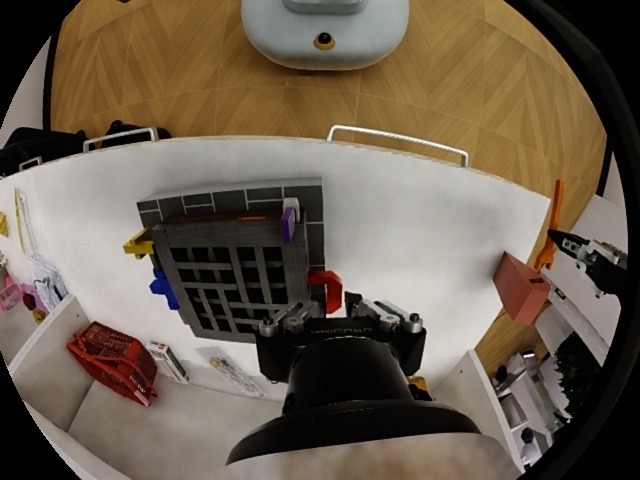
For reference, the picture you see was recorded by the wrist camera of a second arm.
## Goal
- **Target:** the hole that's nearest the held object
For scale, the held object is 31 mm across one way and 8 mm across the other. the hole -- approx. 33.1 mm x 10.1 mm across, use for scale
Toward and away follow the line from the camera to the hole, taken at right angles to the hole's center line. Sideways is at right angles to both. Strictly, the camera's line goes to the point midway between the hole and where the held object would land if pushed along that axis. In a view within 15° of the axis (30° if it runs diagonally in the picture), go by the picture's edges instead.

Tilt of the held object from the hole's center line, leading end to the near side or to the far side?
near side
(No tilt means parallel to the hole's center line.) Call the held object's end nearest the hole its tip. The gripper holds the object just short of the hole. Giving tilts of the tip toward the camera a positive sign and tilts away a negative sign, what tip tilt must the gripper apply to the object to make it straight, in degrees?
-3°
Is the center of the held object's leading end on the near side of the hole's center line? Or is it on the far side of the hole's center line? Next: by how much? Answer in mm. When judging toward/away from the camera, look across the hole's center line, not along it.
Unclear from this view: somewhere between 4.0 mm to the near side and 11.0 mm to the far side. A closer look or another angle would help.
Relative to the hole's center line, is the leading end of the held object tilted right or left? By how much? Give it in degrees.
right, 9°
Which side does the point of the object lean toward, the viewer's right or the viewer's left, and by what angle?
The viewer's right, 9°
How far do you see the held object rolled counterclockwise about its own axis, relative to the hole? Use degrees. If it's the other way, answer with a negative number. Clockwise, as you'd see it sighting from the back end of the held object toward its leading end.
-5
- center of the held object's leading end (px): (542, 269)
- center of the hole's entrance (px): (536, 280)
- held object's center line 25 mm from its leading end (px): (547, 250)
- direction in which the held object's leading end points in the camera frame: [-0.01, 0.95, 0.32]
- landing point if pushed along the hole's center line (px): (536, 280)
